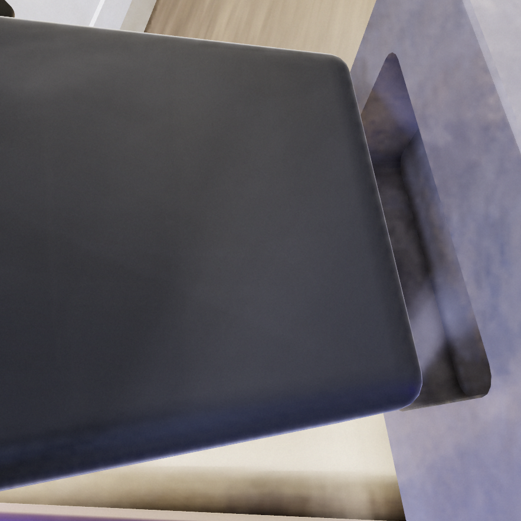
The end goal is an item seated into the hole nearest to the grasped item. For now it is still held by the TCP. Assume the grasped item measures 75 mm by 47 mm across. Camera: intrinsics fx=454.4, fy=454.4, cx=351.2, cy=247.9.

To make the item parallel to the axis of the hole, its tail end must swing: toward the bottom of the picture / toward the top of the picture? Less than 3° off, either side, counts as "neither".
neither

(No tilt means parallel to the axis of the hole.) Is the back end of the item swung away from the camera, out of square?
No

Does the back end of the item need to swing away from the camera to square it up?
Yes

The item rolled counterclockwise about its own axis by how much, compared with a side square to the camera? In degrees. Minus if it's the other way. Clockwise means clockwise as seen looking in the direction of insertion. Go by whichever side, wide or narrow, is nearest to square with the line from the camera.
23

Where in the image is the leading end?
(350, 246)

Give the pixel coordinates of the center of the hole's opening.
(394, 241)

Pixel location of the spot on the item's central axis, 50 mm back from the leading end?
(110, 258)

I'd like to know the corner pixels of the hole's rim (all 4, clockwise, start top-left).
(393, 41), (498, 394), (395, 412), (339, 161)

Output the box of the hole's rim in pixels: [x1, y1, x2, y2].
[339, 41, 498, 412]

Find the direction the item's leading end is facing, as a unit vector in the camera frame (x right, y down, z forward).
[0.93, -0.05, 0.37]

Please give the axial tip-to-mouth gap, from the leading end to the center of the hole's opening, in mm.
11.2 mm
